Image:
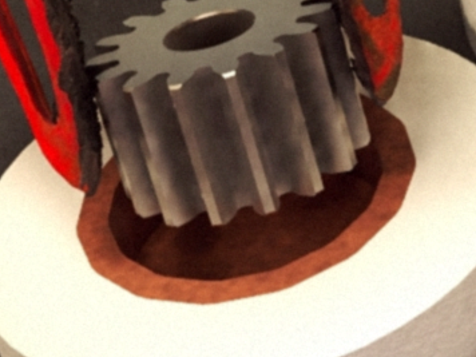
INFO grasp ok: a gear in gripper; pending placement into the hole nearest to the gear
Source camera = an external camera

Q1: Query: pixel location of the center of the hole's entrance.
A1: [245, 186]

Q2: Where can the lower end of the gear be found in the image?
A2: [249, 163]

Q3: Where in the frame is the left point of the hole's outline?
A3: [108, 227]

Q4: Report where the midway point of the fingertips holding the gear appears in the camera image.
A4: [235, 121]

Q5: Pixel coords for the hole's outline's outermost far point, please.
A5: [222, 111]

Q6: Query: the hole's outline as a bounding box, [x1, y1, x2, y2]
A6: [108, 101, 383, 279]

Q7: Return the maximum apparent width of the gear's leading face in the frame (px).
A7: 249

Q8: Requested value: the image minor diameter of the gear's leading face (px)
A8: 103

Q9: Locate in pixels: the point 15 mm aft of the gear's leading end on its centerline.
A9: [225, 85]

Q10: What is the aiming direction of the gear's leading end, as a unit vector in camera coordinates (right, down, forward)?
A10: [0.24, 0.89, 0.38]

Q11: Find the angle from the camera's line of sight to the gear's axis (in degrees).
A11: 65

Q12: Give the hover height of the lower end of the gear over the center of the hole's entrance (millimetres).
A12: 5.0

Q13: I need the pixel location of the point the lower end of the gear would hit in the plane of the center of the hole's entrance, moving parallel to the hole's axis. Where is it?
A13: [256, 186]

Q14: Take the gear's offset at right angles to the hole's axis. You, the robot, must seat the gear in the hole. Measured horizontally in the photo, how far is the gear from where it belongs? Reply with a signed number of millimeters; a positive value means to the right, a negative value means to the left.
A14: +1.8 mm

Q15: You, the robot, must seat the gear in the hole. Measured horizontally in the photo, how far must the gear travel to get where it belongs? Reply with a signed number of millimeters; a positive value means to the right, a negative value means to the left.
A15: -1.8 mm

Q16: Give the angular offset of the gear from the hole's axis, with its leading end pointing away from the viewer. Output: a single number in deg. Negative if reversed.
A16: -11

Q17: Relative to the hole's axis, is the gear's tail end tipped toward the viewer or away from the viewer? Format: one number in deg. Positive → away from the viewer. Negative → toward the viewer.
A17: 11

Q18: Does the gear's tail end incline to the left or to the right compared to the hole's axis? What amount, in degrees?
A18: 0 deg
